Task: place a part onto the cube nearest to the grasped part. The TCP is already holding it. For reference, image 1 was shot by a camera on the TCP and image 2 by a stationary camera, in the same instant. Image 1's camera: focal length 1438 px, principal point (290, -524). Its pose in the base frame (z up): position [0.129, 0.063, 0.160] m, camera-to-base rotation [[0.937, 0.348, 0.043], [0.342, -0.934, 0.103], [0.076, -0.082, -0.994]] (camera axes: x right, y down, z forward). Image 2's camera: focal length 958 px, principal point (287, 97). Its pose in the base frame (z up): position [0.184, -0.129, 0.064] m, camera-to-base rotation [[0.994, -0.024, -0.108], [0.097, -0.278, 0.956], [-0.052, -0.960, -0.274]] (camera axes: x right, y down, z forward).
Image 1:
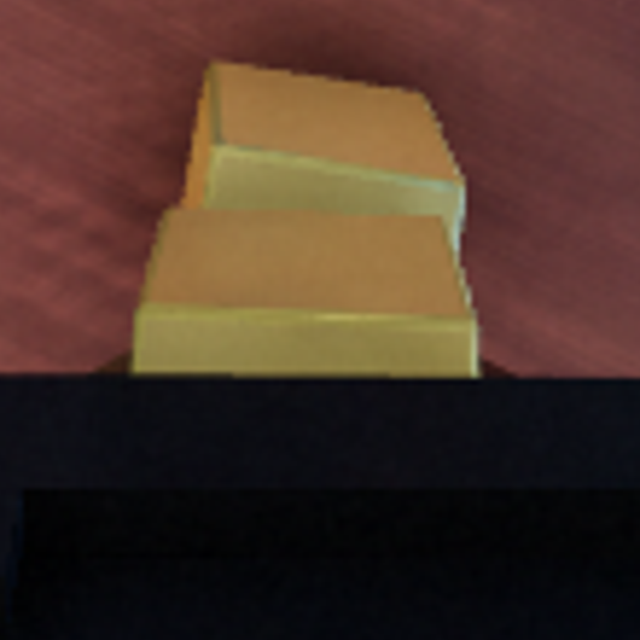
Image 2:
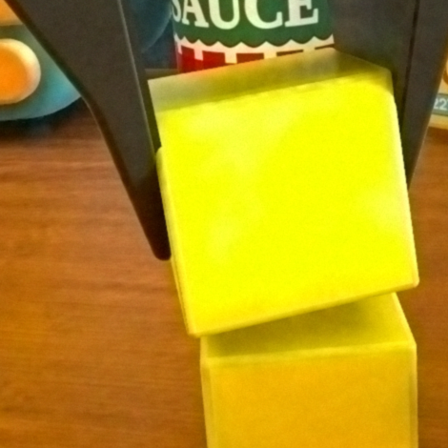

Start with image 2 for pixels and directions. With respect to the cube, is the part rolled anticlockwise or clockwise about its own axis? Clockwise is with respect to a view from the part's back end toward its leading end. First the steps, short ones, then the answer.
Across its leading end, its midline runs from (178, 301) to (388, 254)
Matched to the cube, that would run from (178, 295) to (392, 259)
So it's rolled about 8° anticlockwise
So: anticlockwise
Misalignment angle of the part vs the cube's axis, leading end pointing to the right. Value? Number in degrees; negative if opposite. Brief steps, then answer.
Leading end at (285, 277)
20 mm back along its center line: (263, 140)
If it were straight, that would be at (277, 143)
The difference has a component of 14.2 px to the left
At about 7.33 px/mm, that's 14.2 / 7.33 = 1.9 mm
Its back end leans asin(1.9 / 20) = 5° that way, so its leading end points to the right
So: 5
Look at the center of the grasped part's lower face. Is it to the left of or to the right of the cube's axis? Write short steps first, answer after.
Leading end at (285, 277), cube at (299, 300)
Gap along the axis ≈ 5.4 mm
Pushed straight on, it lands at (287, 311)
Its miss has a component of 12.3 px to the left
Scale that way ≈ 6.93 px/mm
Offset = 12.3 / 6.93 = 1.8 mm
So: left
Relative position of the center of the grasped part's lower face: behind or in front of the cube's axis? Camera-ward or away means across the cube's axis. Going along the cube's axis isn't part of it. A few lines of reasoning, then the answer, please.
Image 2: leading end at (285, 277), cube at (299, 300)
Image 1: leading end at (299, 357), cube at (318, 303)
Let g be the gap along the axis, d the offset away from image 2's camera, and s the offset to the right in image 2
s ≈ -1.8 mm
In image 2 it looks 3.3 mm out along the axis: 0.88 g + 0.47 d = 3.3
In image 1 it looks 4.4 mm out along the axis: 0.43 g - 0.82 d + 0.37 s = 4.4
Solving: g = 5.5 mm, d = -3.3 mm
So: in front
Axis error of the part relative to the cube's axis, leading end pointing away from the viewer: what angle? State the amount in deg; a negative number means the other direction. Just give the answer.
-5
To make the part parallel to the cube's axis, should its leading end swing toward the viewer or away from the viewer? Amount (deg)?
away, 5°
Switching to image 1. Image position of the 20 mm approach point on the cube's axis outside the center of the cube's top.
(338, 406)
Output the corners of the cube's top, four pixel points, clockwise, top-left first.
(210, 142), (470, 182), (426, 464), (161, 427)
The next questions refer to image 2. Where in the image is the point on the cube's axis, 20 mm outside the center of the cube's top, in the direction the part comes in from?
(292, 171)
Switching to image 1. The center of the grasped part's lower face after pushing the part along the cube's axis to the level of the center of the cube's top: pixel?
(295, 330)
